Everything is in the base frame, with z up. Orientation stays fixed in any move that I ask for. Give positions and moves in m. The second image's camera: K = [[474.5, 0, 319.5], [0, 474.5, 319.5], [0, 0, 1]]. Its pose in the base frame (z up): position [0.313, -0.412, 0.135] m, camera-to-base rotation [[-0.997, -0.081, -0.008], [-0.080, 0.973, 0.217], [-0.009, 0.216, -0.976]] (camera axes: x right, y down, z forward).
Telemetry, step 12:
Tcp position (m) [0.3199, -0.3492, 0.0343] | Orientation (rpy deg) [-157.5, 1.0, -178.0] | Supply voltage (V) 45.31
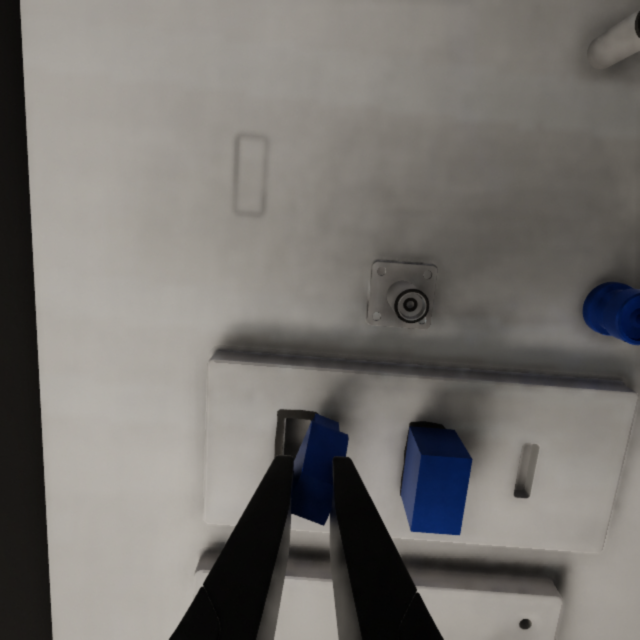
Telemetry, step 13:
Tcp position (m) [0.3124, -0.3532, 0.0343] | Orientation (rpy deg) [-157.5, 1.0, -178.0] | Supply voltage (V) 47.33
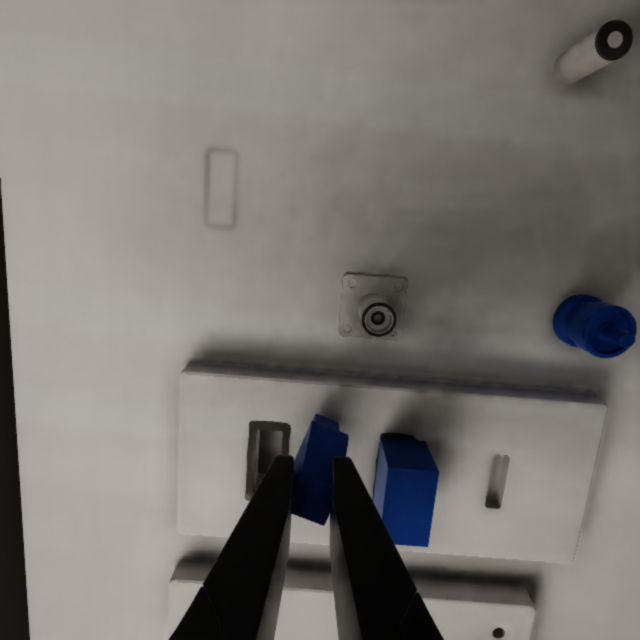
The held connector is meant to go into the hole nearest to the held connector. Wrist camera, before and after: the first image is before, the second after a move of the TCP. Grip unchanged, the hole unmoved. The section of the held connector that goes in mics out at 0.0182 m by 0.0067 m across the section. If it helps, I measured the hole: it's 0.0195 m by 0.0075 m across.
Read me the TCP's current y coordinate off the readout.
-0.3532 m

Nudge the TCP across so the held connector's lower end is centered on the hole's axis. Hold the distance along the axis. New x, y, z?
[0.3249, -0.3460, 0.0343]
